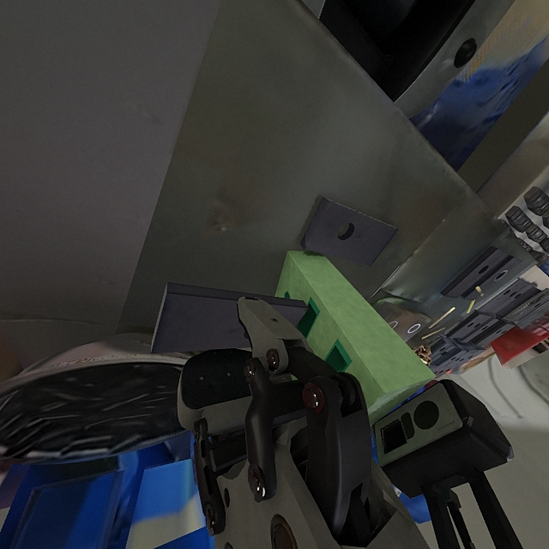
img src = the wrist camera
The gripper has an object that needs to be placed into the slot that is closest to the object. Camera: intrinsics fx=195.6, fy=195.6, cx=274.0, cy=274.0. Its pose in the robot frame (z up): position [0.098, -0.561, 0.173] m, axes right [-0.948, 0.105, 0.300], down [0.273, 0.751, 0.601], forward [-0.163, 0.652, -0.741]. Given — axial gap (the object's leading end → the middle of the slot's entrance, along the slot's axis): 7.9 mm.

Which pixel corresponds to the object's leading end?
[292, 324]

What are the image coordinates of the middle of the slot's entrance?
[303, 330]

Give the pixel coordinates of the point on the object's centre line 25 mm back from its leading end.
[268, 323]

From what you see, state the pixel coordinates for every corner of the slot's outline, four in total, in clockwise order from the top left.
[309, 302], [316, 315], [297, 354], [292, 342]

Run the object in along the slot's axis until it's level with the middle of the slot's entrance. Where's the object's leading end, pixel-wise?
[300, 323]

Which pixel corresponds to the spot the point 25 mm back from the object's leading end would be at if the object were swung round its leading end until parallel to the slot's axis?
[265, 327]

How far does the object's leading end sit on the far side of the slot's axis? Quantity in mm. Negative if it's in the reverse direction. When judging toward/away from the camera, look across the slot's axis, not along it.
3.7

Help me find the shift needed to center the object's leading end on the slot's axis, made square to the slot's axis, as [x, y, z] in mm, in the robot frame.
[0.2, 0.6, 7.3]

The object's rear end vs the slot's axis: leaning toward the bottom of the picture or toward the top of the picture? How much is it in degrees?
5° up

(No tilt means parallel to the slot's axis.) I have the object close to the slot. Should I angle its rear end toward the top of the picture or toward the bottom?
Bottom

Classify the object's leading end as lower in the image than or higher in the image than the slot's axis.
higher

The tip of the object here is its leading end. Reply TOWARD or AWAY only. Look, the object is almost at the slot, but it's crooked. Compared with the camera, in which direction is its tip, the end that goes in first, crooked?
AWAY

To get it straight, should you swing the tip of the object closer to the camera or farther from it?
closer

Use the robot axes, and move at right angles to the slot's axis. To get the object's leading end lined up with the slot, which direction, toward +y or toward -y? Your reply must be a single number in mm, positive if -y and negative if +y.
-0.6

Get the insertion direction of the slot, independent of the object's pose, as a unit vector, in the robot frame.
[-0.95, 0.32, 0.00]

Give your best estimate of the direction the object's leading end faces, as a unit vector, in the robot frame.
[-0.83, 0.56, -0.08]

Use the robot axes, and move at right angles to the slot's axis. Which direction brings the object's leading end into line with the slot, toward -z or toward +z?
+z

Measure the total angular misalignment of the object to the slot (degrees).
16
